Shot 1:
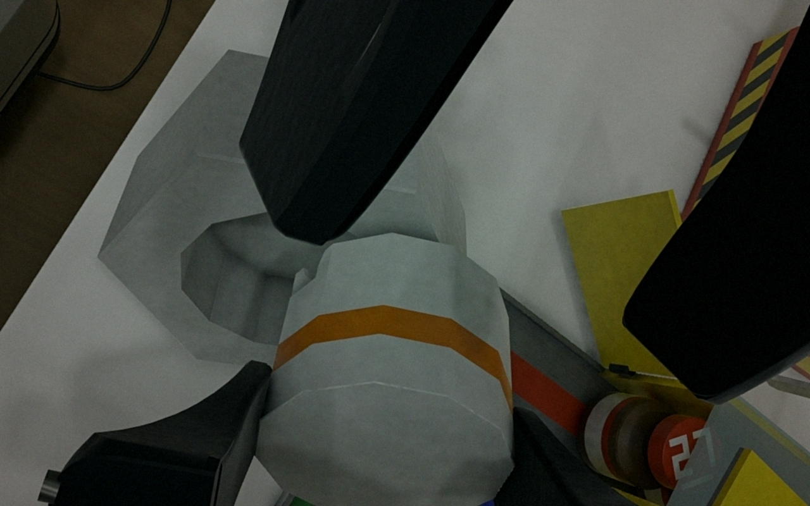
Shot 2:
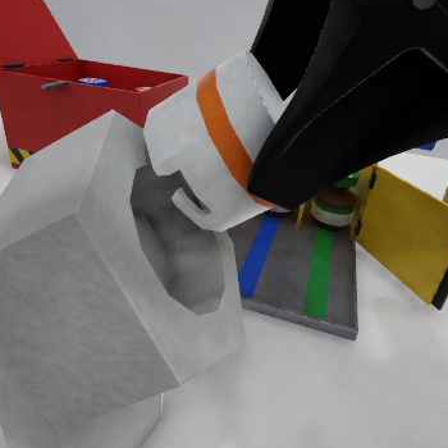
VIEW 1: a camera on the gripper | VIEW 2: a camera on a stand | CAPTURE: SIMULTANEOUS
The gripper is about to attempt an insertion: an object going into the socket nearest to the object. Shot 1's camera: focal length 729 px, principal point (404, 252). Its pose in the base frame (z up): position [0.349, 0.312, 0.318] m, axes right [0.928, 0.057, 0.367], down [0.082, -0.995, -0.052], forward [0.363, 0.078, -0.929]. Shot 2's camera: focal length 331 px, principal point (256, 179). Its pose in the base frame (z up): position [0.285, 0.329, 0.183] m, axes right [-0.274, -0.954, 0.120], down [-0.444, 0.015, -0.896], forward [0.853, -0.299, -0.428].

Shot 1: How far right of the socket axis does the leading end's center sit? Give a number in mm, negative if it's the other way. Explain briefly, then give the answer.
Leading end at (397, 313), socket at (289, 288)
Gap along the axis ≈ 7.5 mm
Pushed straight in, it lands at (398, 293)
Its miss has a component of 108.8 px right
Scale that way ≈ 3.36 px/mm
Offset = 108.8 / 3.36 = 32.4 mm
So: 32.4
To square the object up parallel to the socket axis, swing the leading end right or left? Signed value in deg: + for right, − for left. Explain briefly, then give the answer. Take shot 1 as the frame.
Leading end at (397, 313)
30 mm back along its center line: (389, 399)
If it were straight, that would be at (393, 405)
The difference has a component of 6.0 px left
At about 3.78 px/mm, that's 6.0 / 3.78 = 1.6 mm
Its back end leans asin(1.6 / 30) = 3° that way, so its leading end points right
So: -3
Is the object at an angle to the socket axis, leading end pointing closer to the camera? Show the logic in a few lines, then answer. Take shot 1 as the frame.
If it were straight, the object would be seen about 54° from end-on
It's seen about 48° from end-on
Its back end leans 54 - 48 = 6° closer to the camera, so its leading end points farther from the camera
So: No
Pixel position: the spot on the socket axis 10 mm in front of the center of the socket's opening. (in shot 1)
(285, 315)
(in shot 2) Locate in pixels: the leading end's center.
(192, 168)
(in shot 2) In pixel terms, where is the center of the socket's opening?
(184, 233)
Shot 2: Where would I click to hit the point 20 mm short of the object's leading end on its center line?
(228, 148)
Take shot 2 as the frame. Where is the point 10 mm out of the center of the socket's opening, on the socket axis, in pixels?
(206, 224)
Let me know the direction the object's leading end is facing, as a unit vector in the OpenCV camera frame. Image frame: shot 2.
[-0.86, 0.44, 0.27]
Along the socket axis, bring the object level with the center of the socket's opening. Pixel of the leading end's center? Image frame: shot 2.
(178, 175)
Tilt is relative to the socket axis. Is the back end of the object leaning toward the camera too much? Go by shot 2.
Yes
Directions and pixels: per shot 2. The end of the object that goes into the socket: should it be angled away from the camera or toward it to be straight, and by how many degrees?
Toward the camera, 6°
